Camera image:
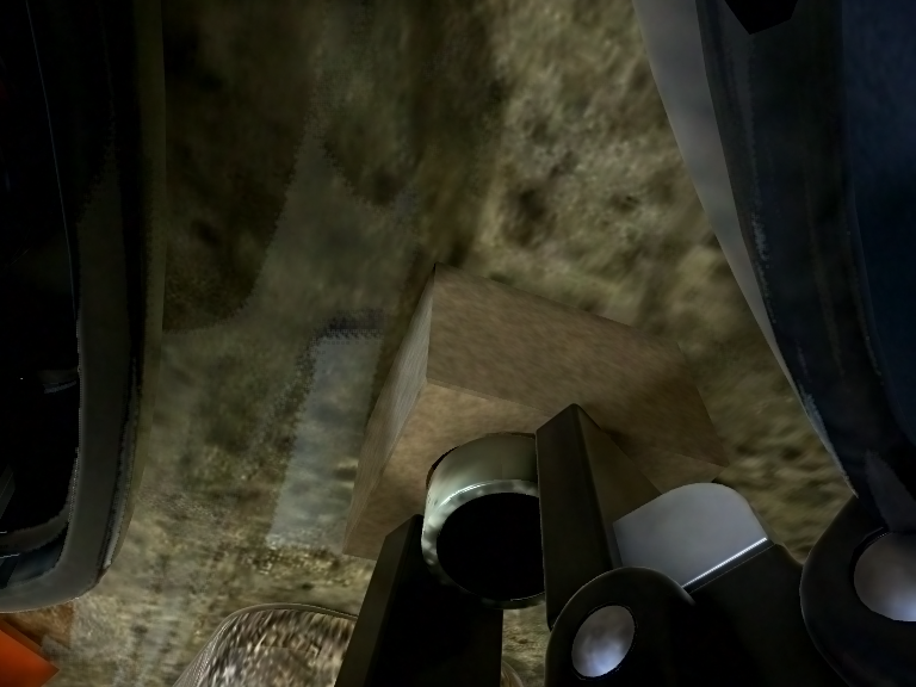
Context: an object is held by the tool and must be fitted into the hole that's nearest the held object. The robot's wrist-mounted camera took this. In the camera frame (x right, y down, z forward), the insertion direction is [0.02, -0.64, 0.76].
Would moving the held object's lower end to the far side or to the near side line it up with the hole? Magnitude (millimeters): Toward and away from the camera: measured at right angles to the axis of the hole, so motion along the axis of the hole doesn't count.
3.3 mm to the far side

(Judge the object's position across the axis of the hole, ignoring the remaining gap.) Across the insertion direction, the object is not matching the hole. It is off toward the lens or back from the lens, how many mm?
Toward the lens, 3.3 mm.

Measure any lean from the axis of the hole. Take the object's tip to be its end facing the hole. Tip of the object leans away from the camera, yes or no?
Yes

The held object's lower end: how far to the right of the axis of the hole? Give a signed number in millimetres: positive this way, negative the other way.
0.5

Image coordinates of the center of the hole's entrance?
(500, 486)

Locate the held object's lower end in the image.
(503, 497)

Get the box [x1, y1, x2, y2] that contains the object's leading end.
[427, 433, 581, 555]

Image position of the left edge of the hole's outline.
(426, 488)

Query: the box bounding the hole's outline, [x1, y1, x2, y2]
[425, 437, 575, 527]

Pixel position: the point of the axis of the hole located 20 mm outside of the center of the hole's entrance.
(506, 607)

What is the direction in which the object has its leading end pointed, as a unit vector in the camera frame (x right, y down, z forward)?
[0.03, -0.41, 0.91]

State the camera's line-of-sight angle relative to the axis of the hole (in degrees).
54

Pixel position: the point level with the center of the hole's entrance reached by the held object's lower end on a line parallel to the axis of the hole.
(502, 473)

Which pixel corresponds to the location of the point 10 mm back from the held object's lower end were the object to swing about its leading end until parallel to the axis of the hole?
(506, 557)
